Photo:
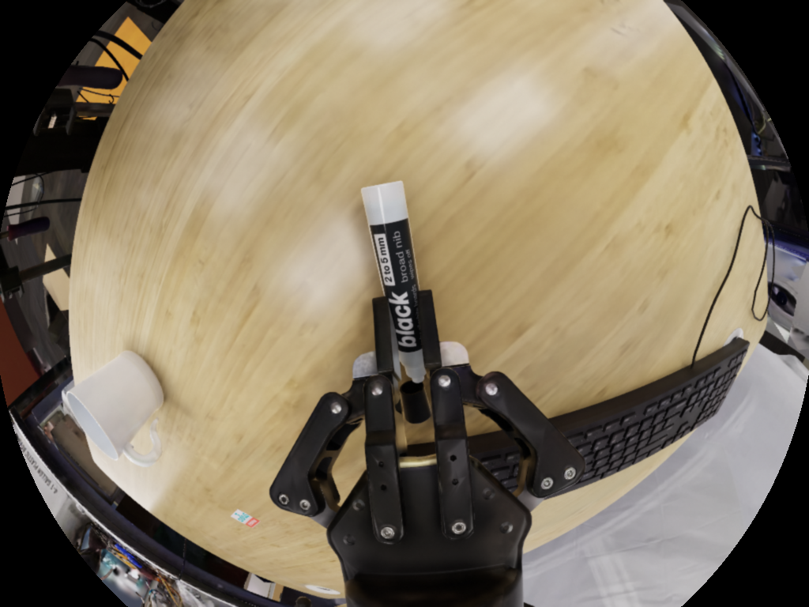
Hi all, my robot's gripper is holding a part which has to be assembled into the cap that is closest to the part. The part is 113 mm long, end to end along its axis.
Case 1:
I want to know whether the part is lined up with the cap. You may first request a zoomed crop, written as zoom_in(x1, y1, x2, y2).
zoom_in(360, 330, 460, 430)
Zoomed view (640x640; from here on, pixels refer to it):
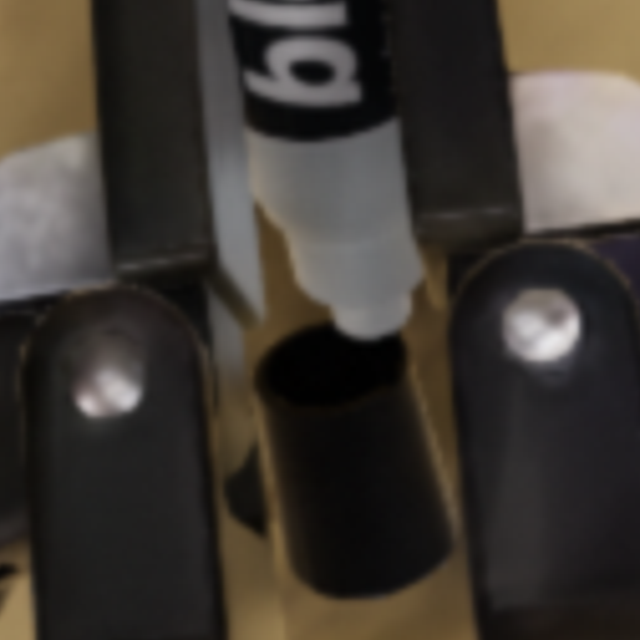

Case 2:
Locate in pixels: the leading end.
x=385, y=374

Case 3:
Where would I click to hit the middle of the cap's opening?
x=330, y=365

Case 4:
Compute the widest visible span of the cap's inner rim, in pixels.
135 px

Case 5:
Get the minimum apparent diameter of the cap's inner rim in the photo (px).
79 px

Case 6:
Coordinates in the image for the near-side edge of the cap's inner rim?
x=338, y=405

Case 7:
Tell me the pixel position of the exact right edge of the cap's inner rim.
x=396, y=350

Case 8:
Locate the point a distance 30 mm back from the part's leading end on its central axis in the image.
x=335, y=108

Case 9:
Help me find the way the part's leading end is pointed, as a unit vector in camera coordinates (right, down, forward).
[0.17, 0.89, 0.42]

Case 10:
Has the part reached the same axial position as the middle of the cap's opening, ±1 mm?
No

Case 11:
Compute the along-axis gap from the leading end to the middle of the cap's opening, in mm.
4.7 mm

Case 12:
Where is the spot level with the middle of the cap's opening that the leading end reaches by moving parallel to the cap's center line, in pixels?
x=393, y=413

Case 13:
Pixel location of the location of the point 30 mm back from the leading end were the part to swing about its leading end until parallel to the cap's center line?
x=326, y=94

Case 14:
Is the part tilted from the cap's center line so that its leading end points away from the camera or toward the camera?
Away

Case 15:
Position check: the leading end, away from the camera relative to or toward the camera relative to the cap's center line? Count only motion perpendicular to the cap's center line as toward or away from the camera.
Toward

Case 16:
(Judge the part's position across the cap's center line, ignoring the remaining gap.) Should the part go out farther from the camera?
Yes
